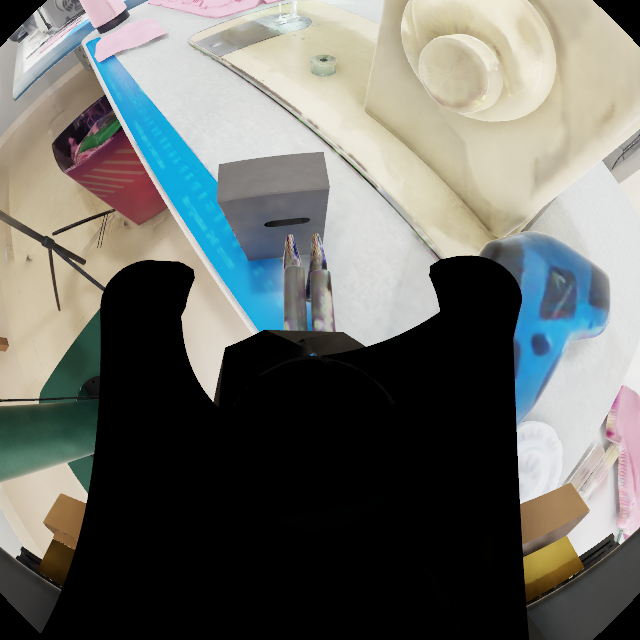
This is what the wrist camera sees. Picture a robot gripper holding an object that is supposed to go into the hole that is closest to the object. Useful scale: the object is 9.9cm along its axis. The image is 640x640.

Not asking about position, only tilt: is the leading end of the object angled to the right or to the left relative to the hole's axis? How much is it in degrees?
4° right

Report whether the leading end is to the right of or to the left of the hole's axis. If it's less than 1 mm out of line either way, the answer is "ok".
right

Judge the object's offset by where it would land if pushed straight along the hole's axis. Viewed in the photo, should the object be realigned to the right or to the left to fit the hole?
Left

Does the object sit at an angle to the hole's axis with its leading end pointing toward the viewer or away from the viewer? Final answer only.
away

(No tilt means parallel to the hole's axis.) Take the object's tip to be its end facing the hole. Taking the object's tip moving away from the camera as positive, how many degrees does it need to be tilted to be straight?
-10°

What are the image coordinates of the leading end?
[302, 234]

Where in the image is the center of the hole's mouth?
[287, 222]

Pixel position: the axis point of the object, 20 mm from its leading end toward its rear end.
[304, 279]

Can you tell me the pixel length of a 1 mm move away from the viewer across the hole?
1.2

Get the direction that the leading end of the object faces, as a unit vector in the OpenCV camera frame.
[-0.06, -0.94, 0.33]

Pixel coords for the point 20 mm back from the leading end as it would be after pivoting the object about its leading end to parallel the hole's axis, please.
[308, 282]

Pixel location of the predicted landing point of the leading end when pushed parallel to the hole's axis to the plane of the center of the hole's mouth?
[301, 220]

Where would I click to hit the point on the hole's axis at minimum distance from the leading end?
[288, 235]
